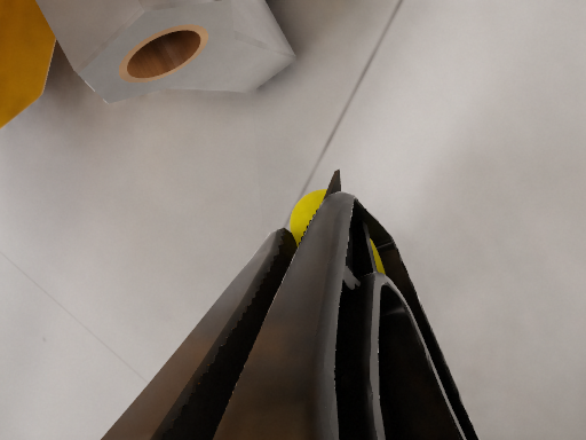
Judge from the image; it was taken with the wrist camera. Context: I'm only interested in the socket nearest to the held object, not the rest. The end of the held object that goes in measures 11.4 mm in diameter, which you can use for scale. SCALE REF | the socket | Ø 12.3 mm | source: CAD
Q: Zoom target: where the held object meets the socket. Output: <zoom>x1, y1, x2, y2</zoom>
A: <zoom>70, 0, 360, 290</zoom>
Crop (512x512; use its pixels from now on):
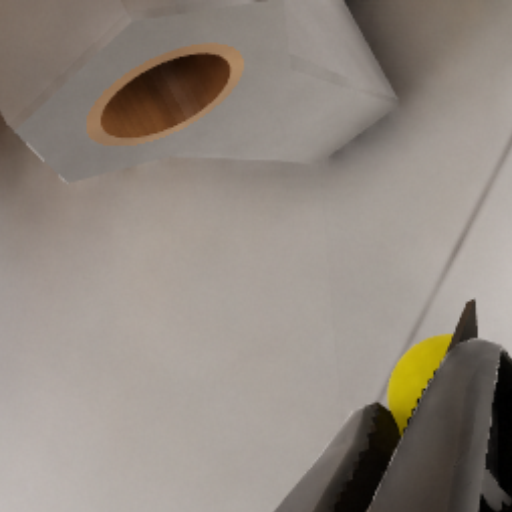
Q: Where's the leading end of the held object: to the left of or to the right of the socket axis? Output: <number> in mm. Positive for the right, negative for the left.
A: +9.4
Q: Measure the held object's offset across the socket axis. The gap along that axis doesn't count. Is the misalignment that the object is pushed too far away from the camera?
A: No
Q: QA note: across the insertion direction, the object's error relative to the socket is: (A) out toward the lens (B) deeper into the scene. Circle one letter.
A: A
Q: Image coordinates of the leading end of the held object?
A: [425, 339]
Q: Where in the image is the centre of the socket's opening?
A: [167, 97]
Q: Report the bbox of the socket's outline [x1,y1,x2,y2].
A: [100, 53, 230, 138]
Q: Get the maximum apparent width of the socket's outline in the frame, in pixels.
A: 142 px
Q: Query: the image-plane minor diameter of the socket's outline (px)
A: 62 px
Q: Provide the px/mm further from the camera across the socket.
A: 5.1
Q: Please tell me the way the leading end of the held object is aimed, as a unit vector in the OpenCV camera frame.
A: [-0.39, -0.92, 0.03]
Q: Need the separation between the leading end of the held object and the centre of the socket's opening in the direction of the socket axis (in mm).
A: 29.2 mm
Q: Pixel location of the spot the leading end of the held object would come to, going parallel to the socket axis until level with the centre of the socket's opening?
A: [258, 34]
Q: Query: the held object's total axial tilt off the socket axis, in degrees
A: 6°
